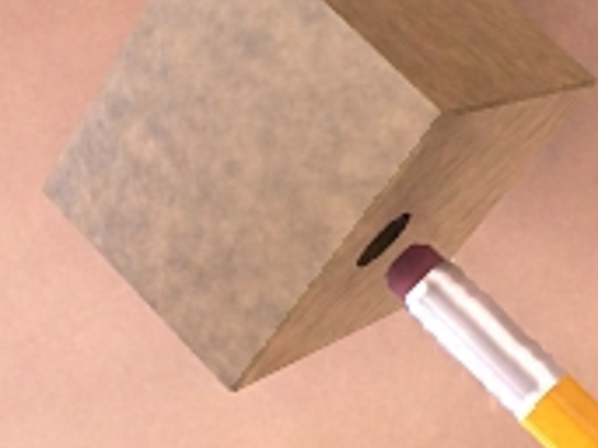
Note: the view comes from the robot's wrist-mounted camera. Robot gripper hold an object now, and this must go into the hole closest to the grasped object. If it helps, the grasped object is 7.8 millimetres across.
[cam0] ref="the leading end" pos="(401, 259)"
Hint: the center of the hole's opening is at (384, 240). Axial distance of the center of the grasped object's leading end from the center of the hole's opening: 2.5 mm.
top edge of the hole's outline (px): (410, 213)
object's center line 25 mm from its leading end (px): (564, 417)
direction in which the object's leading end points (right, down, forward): [-0.69, -0.69, 0.21]
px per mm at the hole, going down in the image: 9.0
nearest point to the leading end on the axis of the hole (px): (400, 256)
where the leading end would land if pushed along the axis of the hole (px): (385, 243)

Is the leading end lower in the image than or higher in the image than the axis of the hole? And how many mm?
0 mm

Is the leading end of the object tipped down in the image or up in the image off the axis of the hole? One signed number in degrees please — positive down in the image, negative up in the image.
0
